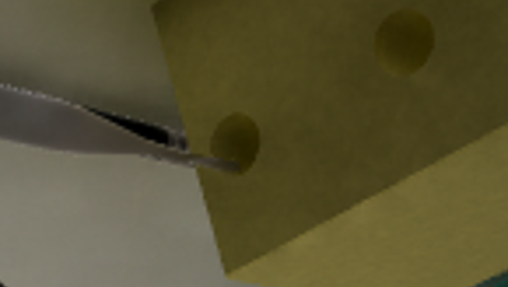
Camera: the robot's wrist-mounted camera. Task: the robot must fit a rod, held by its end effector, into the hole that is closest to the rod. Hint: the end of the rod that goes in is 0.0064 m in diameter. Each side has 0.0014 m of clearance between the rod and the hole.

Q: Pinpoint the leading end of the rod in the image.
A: [239, 169]
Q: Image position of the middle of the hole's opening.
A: [234, 144]
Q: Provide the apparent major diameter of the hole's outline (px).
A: 64
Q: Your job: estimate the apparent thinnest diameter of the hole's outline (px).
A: 49
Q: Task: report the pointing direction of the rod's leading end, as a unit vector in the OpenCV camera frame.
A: [0.74, 0.25, 0.62]
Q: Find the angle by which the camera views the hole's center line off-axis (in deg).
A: 41.4
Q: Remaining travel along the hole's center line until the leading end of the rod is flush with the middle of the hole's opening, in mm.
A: 3.7 mm
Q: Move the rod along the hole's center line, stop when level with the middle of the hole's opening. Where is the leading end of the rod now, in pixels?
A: [256, 173]
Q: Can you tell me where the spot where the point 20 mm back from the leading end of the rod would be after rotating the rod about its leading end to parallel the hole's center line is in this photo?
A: [138, 143]
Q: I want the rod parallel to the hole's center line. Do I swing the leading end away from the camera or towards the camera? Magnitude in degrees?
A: 1.2° towards
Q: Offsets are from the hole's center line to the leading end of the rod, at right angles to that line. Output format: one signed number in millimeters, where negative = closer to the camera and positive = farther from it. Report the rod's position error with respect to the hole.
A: -5.1
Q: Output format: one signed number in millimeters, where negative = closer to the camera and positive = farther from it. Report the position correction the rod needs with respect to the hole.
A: 5.1
